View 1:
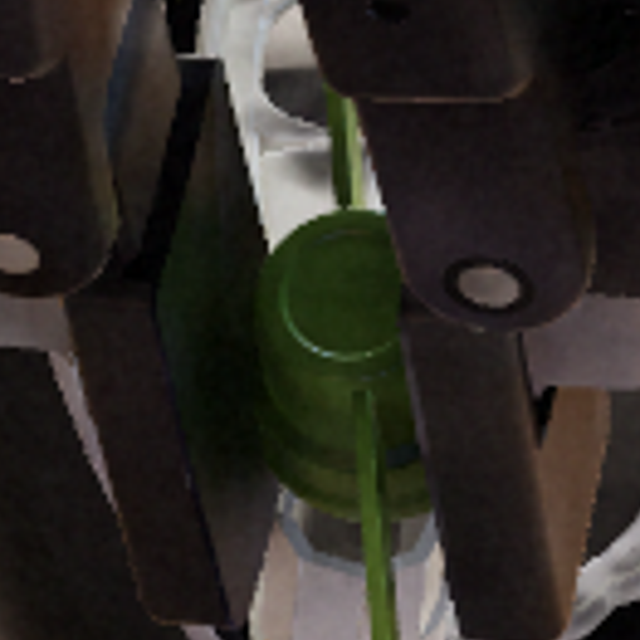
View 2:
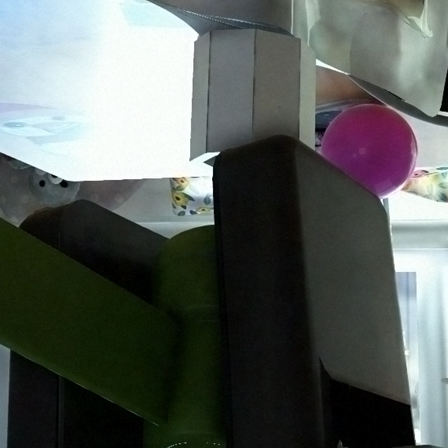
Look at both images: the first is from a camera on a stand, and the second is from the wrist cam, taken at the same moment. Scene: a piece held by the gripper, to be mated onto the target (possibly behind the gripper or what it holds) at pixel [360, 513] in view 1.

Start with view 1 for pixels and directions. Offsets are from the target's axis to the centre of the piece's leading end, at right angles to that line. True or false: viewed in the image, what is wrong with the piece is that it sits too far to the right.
True
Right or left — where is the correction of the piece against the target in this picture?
Left
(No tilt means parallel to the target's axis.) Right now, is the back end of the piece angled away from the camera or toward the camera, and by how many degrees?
Toward the camera, 25 degrees
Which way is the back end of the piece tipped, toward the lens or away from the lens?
Toward the lens
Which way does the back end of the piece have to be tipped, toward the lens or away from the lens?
Away from the lens
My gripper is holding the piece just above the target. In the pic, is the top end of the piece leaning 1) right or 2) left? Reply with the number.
2
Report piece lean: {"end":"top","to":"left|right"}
{"end":"top","to":"left"}
